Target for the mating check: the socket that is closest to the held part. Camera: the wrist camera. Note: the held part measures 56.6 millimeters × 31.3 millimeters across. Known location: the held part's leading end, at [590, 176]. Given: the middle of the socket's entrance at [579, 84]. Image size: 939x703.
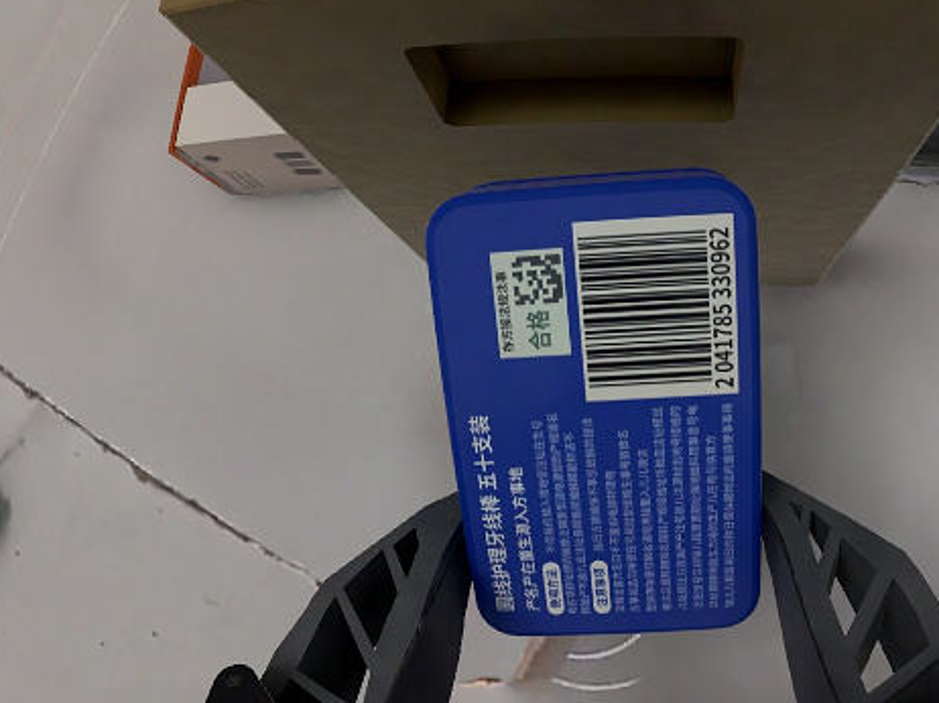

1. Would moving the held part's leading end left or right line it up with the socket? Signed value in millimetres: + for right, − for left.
-3
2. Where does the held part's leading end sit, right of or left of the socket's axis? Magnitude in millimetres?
right, 3 mm
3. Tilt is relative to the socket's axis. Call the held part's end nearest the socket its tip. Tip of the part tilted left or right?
Left
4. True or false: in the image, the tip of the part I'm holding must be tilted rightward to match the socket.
True
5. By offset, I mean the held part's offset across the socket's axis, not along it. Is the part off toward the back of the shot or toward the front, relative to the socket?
Toward the back
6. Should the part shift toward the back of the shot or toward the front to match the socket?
Toward the front
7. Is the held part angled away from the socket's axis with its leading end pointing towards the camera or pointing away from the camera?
towards
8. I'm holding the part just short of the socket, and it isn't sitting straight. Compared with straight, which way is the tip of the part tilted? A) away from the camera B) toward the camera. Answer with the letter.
B
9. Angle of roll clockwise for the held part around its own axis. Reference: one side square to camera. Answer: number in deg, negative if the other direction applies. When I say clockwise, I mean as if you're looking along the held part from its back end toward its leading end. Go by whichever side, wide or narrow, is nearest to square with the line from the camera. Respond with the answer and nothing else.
-3.7
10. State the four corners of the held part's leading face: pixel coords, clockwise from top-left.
[436, 194], [473, 182], [718, 165], [737, 172]
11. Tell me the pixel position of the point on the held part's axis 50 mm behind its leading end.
[609, 436]
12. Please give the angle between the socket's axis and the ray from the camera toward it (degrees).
61.6°
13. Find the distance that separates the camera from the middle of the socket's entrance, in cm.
14.4 cm
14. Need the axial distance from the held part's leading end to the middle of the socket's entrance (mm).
15 mm
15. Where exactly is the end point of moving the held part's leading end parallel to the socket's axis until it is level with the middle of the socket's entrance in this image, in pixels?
[592, 102]
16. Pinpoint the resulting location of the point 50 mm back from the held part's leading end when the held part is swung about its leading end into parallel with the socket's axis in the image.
[582, 457]
